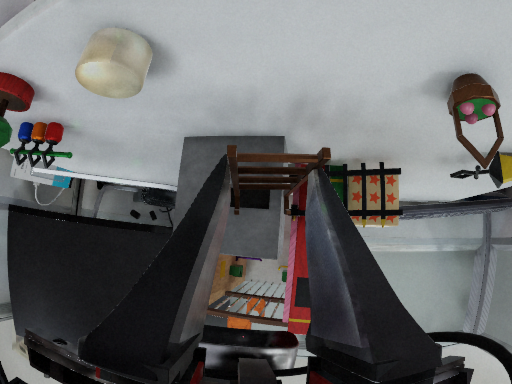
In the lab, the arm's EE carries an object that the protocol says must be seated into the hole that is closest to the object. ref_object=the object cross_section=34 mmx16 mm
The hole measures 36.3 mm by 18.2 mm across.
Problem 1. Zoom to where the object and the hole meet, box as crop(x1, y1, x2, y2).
crop(140, 40, 380, 280)
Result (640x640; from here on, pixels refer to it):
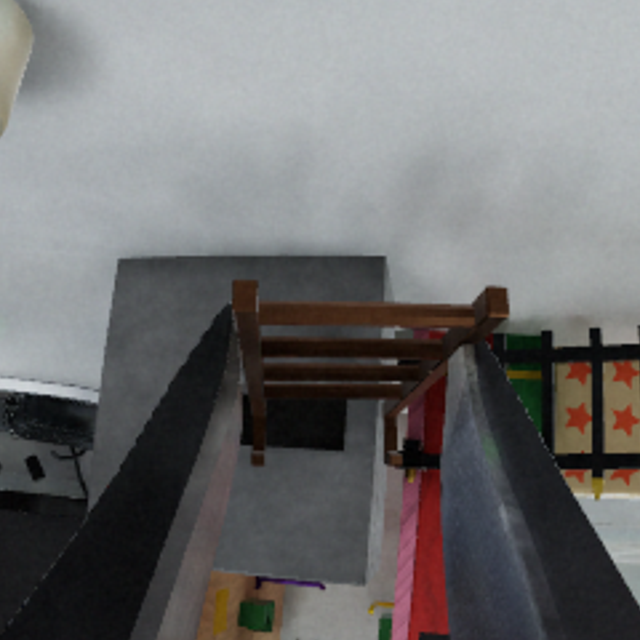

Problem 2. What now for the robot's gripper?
Swing the object's rear end 13° to the left, pivoting on its leading end. Twist it 5° clockwise, as seen from its rear end. Shift the object 14 mm to the left and 7 mm toward the top of the picture. Then guide it straight in.

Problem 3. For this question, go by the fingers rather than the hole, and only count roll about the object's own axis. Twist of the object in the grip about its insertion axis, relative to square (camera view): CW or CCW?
CCW
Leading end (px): (324, 433)
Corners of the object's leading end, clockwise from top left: (253, 401), (394, 402), (395, 465), (252, 465)
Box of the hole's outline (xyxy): [208, 375, 348, 451]
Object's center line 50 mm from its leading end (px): (347, 393)
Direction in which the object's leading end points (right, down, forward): [-0.05, 0.17, 0.98]
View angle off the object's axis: 9°
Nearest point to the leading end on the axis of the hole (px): (266, 405)
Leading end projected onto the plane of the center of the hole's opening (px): (331, 439)
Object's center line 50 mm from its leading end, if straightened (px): (277, 398)
